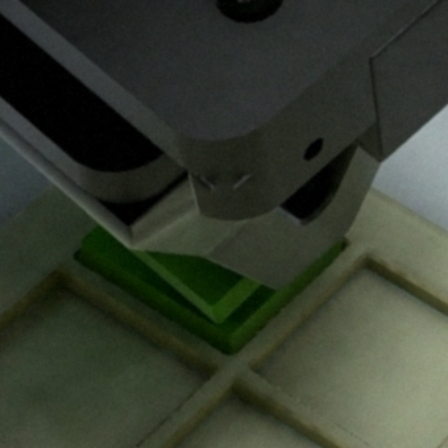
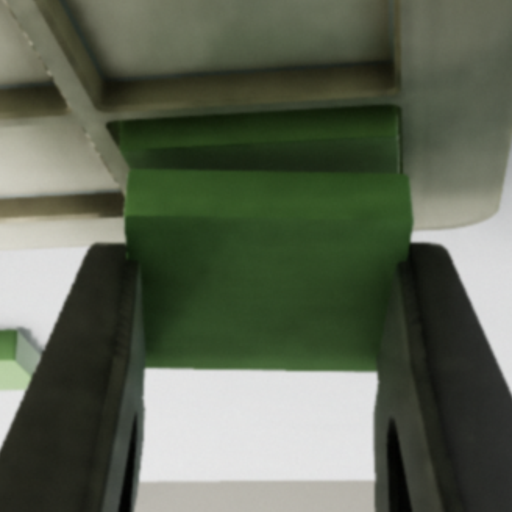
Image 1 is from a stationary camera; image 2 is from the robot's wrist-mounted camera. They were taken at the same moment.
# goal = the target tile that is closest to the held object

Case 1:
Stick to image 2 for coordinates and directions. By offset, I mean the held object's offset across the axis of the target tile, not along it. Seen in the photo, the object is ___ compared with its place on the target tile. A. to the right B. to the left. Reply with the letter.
B
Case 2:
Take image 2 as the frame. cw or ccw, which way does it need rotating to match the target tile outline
ccw
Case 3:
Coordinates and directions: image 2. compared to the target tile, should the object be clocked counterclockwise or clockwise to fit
counterclockwise
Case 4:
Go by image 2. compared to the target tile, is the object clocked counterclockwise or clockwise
clockwise
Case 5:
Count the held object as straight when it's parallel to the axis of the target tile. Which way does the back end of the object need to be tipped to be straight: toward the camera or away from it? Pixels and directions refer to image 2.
The back end needs to be tipped away from the camera.
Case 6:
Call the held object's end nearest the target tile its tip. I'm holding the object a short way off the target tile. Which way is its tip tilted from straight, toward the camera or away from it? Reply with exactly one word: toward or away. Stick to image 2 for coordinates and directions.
away
